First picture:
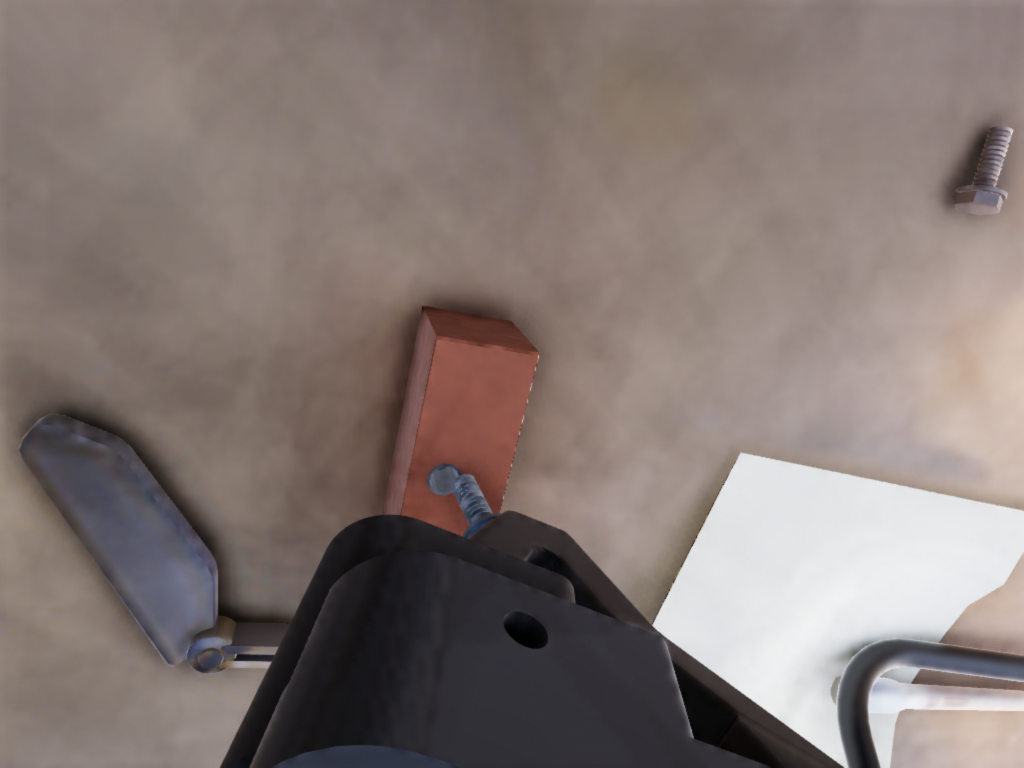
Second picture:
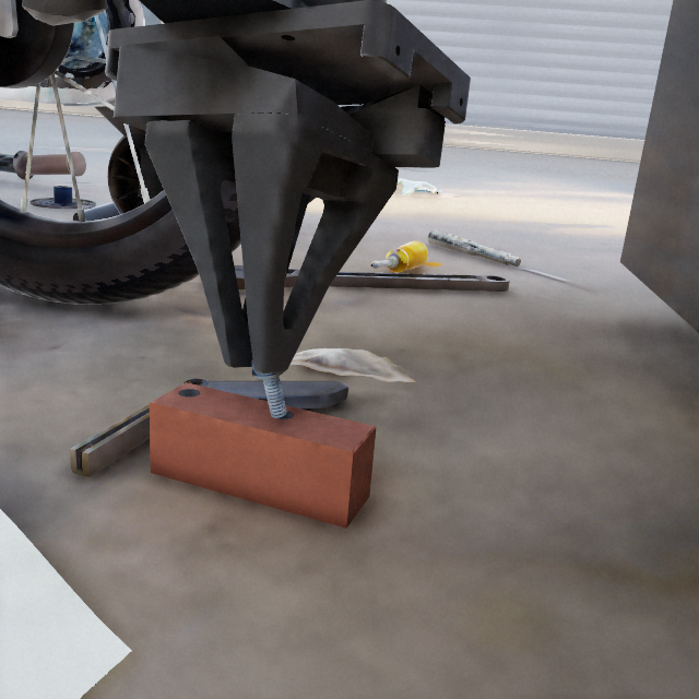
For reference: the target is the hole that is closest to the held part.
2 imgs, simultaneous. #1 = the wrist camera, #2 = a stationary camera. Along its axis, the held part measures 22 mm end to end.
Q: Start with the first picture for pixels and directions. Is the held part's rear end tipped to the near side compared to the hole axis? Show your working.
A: Leading end at [463, 484]
10 mm back along its center line: [477, 512]
If it were straight, that would be at [471, 506]
The difference has a component of 9.2 px to the far side
At about 4.02 px/mm, that's 9.2 / 4.02 = 2.3 mm
Its rear end leans asin(2.3 / 10) = 13° that way, so its leading end points to the near side
Answer: No

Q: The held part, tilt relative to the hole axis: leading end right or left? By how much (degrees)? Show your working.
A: Leading end at [463, 484]
10 mm back along its center line: [477, 512]
If it were straight, that would be at [471, 506]
The difference has a component of 4.4 px right
At about 4.71 px/mm, that's 4.4 / 4.71 = 0.9 mm
Its rear end leans asin(0.9 / 10) = 5° that way, so its leading end points left
Answer: Left, 5°

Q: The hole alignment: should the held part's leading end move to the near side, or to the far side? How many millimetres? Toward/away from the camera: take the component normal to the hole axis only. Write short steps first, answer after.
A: The first picture: leading end at [463, 484], hole at [444, 479]
The second picture: leading end at [278, 413], hole at [282, 414]
Let g be the gap along the axis, d the offset away from the first picture's camera, and s the offset to the right in the first picture
s ≈ 3.8 mm
In the first picture it looks 2.2 mm out along the axis: 0.48 g + 0.88 d - 0.02 s = 2.2
In the second picture it looks 0.3 mm out along the axis: 0.91 g - 0.01 d - 0.41 s = 0.3
Solving: g = 2.1 mm, d = 1.5 mm
Answer: Near side, 1.5 mm

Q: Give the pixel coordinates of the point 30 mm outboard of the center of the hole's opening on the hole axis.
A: [466, 554]

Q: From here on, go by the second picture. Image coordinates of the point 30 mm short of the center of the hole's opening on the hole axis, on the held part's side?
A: [286, 335]

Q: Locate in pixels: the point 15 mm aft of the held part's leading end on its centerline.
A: [270, 376]

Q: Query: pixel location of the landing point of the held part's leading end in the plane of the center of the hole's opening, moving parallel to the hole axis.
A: [278, 419]

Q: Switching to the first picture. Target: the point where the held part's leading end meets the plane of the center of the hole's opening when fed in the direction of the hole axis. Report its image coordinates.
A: [462, 479]

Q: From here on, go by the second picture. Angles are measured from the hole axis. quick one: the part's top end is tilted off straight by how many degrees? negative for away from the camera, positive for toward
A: +6°

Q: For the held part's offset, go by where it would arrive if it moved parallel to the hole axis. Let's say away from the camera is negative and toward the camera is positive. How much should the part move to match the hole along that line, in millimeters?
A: -3.8 mm

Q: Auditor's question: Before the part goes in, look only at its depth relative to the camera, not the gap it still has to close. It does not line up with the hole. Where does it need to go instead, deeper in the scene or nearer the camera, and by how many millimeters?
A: Deeper in the scene, 3.8 mm
